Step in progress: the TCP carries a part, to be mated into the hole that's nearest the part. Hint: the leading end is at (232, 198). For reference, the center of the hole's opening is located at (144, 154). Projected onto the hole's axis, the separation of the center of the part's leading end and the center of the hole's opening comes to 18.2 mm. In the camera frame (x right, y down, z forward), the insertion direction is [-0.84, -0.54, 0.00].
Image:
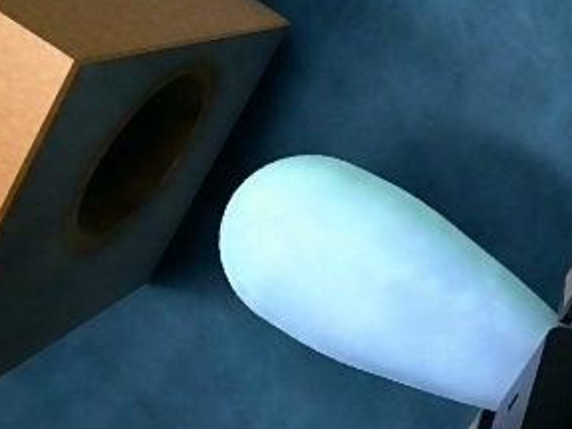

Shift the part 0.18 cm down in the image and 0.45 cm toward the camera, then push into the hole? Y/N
No. That move goes the wrong way. Swing the part's back end 4 degrees down in the image and 6 degrees toward the camera, pivoting on its leading end. Move the part 0.18 cm down in the image and 0.45 cm away from the camera. Then slide it straight in.
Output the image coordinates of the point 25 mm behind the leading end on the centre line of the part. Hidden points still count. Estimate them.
(359, 268)
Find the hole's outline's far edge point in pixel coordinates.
(168, 169)
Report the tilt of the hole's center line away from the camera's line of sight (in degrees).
73 degrees
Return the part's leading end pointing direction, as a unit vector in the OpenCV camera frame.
[-0.86, -0.49, -0.12]
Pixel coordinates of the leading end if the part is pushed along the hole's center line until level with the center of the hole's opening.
(144, 141)
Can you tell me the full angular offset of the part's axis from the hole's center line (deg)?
8 degrees
